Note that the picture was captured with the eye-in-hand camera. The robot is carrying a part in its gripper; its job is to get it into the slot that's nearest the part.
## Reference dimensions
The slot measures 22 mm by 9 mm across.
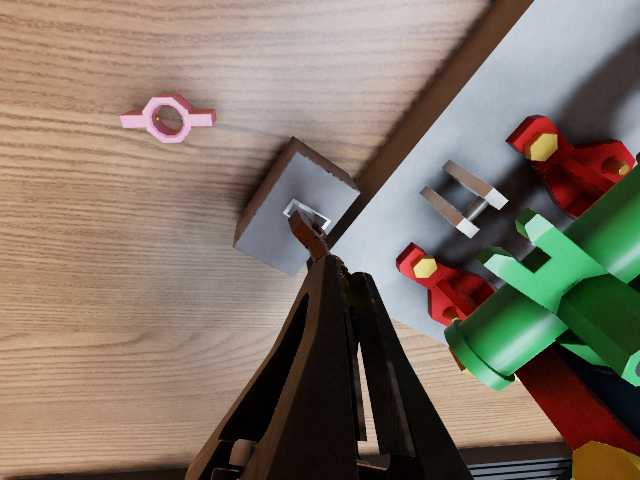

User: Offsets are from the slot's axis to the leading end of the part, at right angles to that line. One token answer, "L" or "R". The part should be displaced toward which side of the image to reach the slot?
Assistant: R

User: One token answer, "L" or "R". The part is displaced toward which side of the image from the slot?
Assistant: L

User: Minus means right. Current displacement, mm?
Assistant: 2 mm

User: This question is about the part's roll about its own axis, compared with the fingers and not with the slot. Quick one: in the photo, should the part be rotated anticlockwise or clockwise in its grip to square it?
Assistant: It should be rotated anticlockwise in its grip.

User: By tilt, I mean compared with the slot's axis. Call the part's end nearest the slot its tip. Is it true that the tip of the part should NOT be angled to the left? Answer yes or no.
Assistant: yes

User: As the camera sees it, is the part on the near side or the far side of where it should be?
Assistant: the far side

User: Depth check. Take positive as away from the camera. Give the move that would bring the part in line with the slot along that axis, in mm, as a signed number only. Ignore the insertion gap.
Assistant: -2

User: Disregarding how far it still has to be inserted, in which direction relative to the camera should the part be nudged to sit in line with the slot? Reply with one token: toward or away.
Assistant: toward

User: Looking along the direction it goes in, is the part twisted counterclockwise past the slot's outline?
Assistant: No.

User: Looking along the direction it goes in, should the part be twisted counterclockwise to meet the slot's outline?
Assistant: Yes.

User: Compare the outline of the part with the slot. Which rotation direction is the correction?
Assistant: Counterclockwise

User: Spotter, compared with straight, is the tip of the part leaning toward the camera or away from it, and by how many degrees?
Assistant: Away from the camera, 6°
